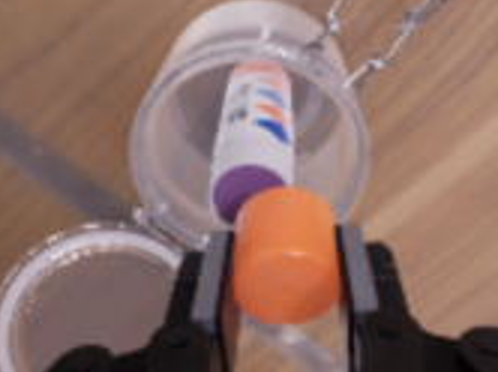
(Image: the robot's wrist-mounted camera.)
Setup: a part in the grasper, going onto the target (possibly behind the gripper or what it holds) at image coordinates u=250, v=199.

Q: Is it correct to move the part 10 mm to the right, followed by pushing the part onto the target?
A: Not yet. That move goes the wrong way. Swing the part's tail end 9° nearer to the camera, pivoting on its leading end. Shift the part 10 mm to the left. Then guide it straight on.
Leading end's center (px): (285, 225)
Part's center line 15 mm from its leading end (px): (286, 263)
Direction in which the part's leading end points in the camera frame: [-0.01, -0.62, 0.78]
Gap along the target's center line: 14 mm
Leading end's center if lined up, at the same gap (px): (248, 224)
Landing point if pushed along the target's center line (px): (285, 200)
